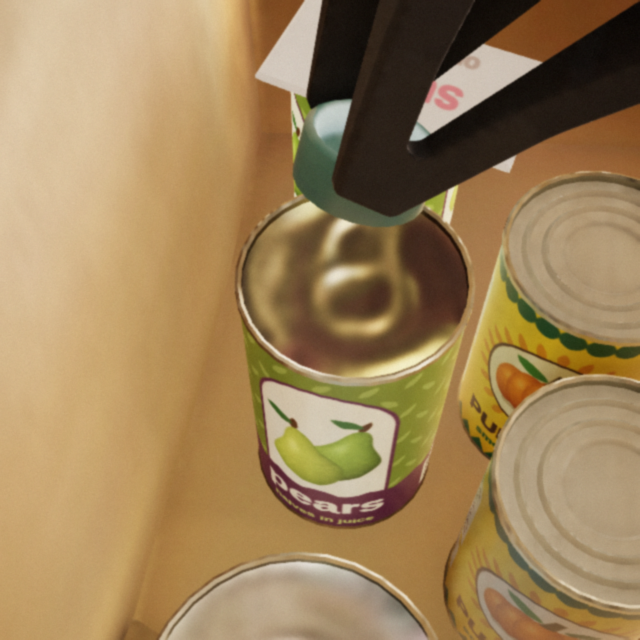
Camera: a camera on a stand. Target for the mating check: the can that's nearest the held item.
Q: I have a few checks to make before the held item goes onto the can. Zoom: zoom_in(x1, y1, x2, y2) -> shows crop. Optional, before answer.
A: zoom_in(150, 90, 540, 480)
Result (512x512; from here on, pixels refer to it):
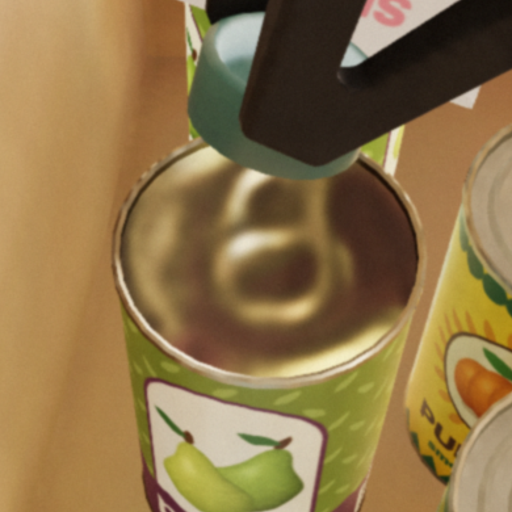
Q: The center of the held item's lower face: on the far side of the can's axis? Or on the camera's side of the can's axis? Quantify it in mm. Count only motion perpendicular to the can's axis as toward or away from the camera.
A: camera's side, 0.4 mm
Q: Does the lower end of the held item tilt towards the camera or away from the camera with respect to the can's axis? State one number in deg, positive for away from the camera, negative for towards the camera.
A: -16
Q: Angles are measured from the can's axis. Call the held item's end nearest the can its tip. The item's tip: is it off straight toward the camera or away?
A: Toward, by 16°.
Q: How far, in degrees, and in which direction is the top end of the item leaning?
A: 12° to the right
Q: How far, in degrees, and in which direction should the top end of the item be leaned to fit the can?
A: 12° to the left
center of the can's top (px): (268, 250)
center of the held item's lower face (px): (274, 123)
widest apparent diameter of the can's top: 296 px
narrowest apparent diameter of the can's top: 244 px
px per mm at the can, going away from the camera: 4.5
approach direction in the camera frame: [0.00, 0.53, 0.85]
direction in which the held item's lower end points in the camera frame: [-0.23, 0.71, 0.66]
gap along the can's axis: 35.3 mm
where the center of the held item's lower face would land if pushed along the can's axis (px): (266, 252)
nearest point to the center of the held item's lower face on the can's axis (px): (276, 121)
